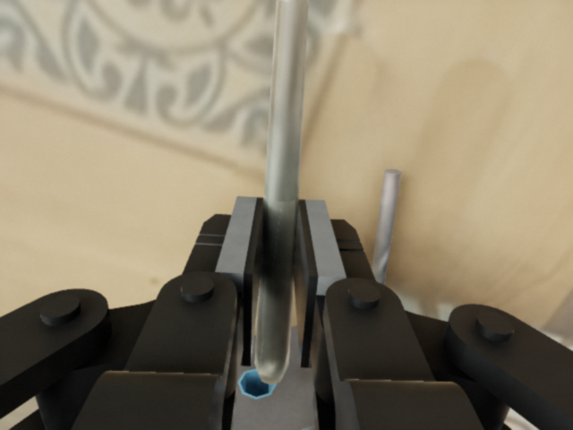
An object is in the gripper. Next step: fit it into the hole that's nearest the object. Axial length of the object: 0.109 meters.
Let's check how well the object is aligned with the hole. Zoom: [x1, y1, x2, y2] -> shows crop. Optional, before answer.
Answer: [170, 240, 360, 430]
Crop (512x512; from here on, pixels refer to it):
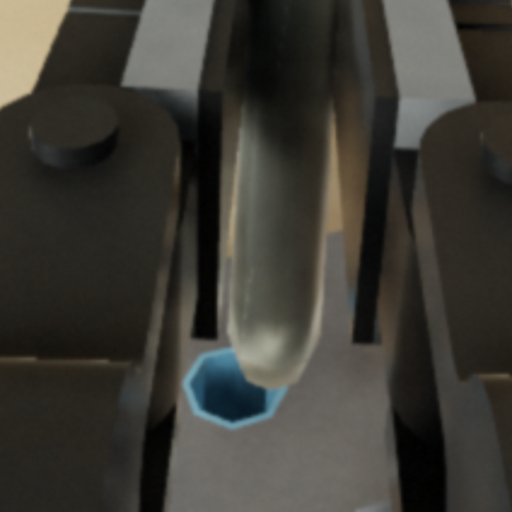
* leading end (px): (272, 362)
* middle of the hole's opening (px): (235, 384)
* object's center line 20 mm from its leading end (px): (280, 225)
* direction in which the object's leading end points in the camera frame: [-0.06, 0.91, 0.41]
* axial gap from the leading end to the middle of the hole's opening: 9 mm
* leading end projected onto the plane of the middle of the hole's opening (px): (268, 416)
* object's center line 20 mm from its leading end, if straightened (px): (282, 225)
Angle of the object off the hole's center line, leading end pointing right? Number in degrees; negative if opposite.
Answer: 0
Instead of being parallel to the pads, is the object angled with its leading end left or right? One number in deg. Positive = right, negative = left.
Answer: 0
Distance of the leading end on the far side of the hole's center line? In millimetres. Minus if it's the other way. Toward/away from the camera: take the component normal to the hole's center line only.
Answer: -5
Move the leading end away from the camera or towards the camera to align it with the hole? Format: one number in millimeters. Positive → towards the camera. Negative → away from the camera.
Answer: -5
